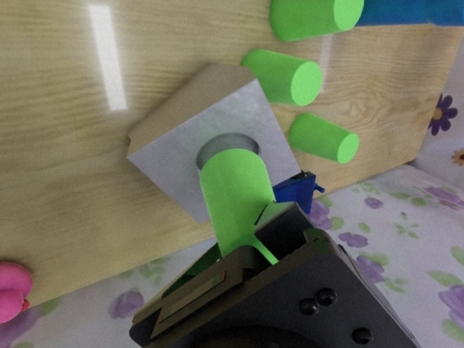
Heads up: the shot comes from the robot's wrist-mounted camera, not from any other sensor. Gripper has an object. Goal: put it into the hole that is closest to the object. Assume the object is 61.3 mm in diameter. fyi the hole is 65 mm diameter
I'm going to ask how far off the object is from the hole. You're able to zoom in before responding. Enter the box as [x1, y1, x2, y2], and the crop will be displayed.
[100, 90, 310, 300]
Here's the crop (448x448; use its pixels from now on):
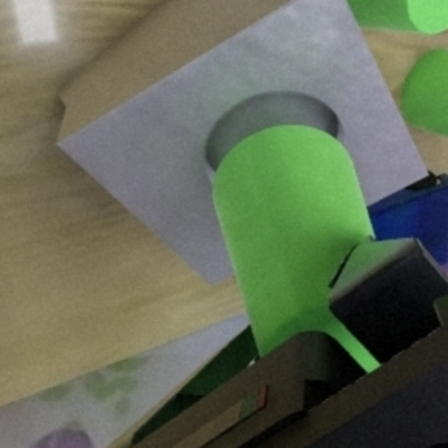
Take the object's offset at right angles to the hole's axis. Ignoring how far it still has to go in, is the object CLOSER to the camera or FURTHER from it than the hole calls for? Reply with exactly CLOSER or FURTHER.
FURTHER
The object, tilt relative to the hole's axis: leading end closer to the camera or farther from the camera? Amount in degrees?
4° farther
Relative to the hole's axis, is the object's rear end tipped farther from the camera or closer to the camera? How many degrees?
4° closer
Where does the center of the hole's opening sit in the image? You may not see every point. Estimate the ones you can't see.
[275, 154]
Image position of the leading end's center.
[284, 188]
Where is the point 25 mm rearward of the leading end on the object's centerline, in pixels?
[295, 225]
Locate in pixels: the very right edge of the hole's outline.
[344, 134]
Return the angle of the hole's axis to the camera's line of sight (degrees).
37
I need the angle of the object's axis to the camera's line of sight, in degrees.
37
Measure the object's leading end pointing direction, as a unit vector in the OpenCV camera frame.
[-0.17, -0.56, 0.81]
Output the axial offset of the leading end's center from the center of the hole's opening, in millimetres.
21.2
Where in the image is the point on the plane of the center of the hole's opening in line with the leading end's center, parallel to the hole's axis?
[276, 159]
